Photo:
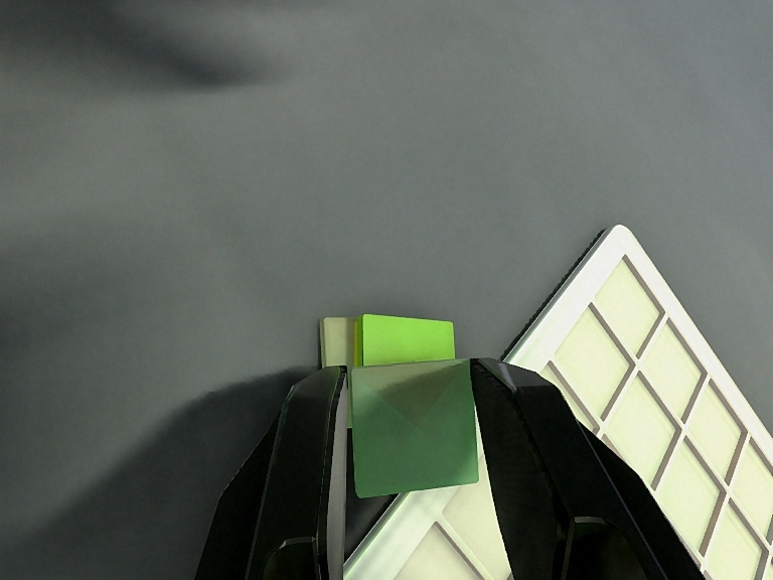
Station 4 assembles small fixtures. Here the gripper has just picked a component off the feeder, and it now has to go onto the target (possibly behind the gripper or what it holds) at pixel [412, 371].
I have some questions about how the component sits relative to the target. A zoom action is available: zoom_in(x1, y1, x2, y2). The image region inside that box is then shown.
zoom_in(100, 150, 530, 580)
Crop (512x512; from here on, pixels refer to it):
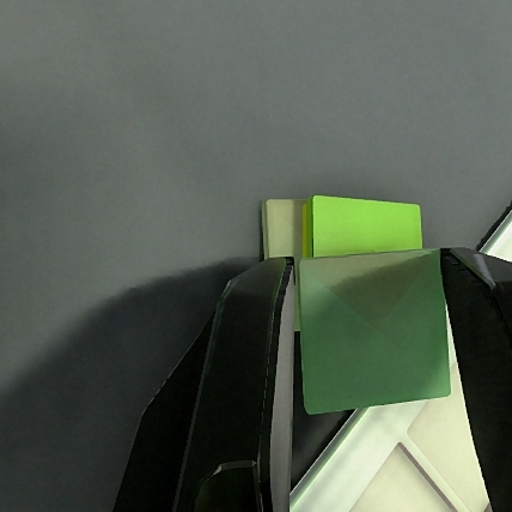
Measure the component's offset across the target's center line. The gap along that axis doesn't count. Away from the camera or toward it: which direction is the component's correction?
Away from the camera.
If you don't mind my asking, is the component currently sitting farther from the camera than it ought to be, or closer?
closer
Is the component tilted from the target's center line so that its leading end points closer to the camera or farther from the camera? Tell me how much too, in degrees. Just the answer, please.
farther, 19°
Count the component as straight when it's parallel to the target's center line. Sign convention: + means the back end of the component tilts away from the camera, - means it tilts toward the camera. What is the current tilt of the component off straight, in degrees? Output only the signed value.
-19
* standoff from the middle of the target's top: 8.8 mm
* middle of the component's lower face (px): (371, 325)
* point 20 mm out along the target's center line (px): (430, 252)
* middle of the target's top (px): (371, 263)
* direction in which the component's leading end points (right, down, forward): [-0.20, 0.05, 0.98]
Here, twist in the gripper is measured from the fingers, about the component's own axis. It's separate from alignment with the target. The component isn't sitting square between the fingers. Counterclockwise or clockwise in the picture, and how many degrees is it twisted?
Counterclockwise, 3°
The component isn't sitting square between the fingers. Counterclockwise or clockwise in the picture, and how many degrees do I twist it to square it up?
Clockwise, 3°
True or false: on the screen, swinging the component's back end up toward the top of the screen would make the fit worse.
False
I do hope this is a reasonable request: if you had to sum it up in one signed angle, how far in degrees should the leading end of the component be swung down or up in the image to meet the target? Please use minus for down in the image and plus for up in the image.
-10°
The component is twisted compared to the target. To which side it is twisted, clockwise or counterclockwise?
Counterclockwise
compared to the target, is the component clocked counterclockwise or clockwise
counterclockwise
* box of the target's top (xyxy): [312, 193, 428, 333]
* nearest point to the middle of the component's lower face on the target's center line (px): (395, 258)
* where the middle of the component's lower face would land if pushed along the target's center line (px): (348, 326)
